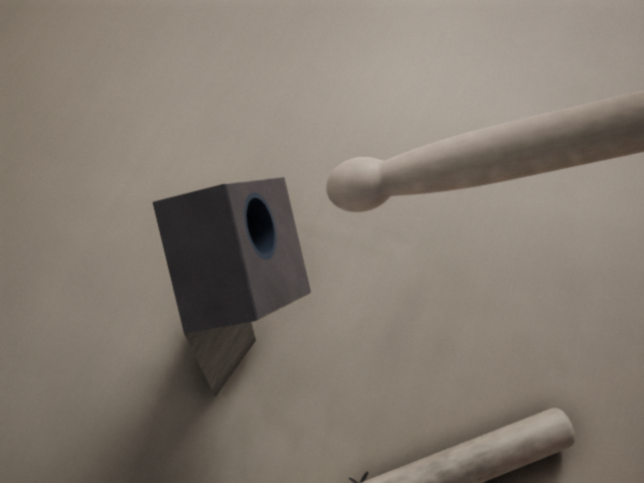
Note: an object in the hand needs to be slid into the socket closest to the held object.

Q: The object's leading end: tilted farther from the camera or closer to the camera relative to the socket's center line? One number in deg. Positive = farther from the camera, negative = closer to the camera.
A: -1
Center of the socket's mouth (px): (260, 226)

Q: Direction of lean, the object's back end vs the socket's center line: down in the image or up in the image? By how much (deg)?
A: Down, 1 degree

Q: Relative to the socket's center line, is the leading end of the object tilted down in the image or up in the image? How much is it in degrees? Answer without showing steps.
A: Up, 1 degree
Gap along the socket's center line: 23.0 mm
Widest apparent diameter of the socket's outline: 58 px
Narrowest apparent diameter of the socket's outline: 25 px
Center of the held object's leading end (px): (327, 192)
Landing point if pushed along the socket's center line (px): (255, 209)

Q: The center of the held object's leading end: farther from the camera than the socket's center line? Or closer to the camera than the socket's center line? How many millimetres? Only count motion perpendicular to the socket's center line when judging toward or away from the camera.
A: Closer, 0.8 mm
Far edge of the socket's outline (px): (272, 223)
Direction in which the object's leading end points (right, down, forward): [-0.92, 0.18, 0.35]
